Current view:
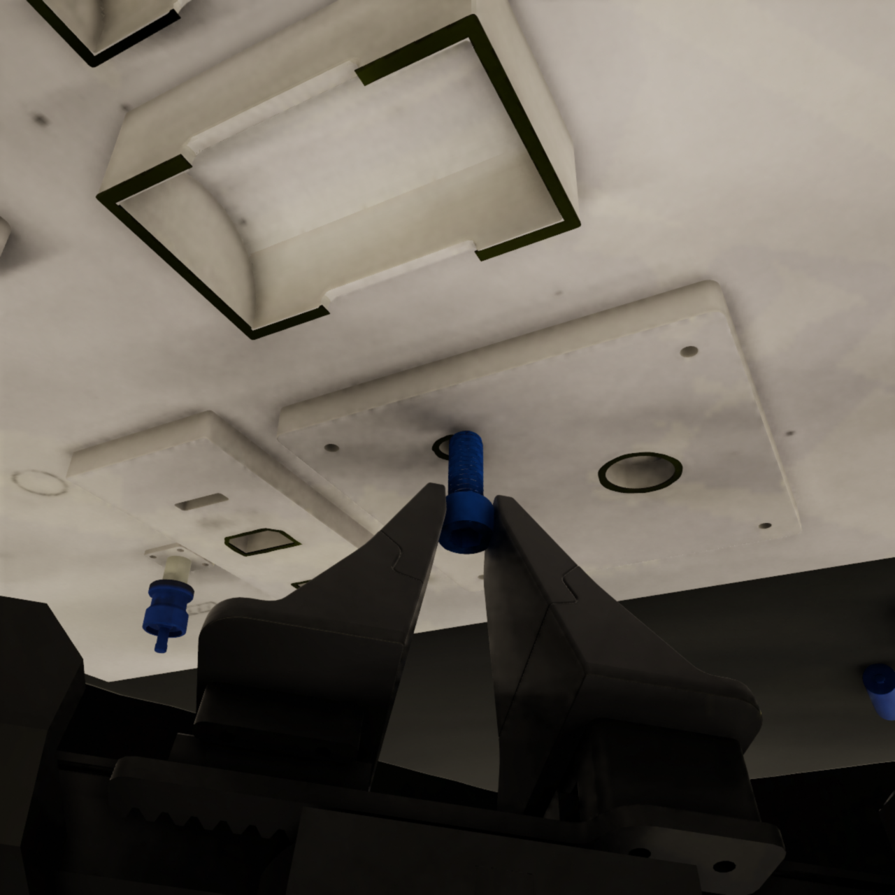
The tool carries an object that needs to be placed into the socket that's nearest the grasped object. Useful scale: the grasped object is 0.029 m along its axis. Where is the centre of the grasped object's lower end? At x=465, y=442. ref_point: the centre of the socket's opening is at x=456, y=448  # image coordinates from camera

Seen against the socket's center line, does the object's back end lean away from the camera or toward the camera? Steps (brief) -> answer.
If it were straight, the object would be seen about 58° from end-on
It's seen about 47° from end-on
Its back end leans 58 - 47 = 11° toward the camera, so its leading end points away from the camera
Answer: toward
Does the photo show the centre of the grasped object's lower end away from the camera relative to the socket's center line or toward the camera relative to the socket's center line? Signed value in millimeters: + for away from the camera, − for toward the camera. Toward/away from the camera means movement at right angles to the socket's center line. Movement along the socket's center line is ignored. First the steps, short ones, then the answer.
Leading end at x=465, y=442, socket at x=456, y=448
Gap along the axis ≈ 3.5 mm
Pushed straight in, it lands at x=466, y=430
Its miss has a component of 18.2 px toward the camera
Scale that way ≈ 2.17 px/mm
Offset = 18.2 / 2.17 = 8.4 mm
Answer: -8.4
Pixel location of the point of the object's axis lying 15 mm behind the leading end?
x=465, y=489
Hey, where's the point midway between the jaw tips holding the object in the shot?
x=471, y=502
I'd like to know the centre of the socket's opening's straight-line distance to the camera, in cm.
21.4 cm
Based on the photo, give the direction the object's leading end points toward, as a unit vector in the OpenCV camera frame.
[0.02, -0.73, 0.68]
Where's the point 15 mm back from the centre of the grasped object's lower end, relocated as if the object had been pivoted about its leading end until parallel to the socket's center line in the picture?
x=465, y=496
